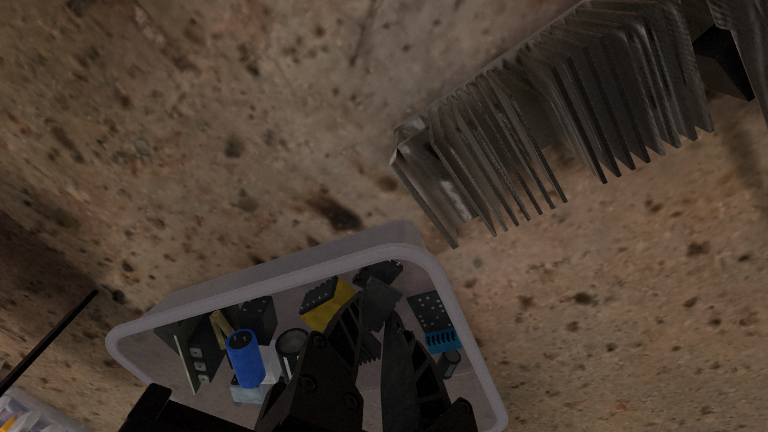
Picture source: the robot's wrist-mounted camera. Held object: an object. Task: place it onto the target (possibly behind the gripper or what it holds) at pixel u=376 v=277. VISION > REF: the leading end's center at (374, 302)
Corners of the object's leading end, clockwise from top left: (370, 275), (401, 291), (377, 328), (346, 313)
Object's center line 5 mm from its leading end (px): (375, 307)
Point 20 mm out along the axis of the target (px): (373, 302)
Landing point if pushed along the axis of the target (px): (377, 279)
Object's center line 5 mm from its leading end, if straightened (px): (373, 309)
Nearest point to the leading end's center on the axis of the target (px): (373, 300)
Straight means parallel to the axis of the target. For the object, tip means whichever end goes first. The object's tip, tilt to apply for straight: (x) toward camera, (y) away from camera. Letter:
x
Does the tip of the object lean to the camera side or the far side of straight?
It leans to the far side, by 19°.
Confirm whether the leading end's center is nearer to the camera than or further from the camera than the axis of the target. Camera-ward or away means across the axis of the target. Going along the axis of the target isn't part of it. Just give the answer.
Further
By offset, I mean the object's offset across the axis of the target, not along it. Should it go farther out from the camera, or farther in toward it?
Farther in toward the camera, 2 mm.
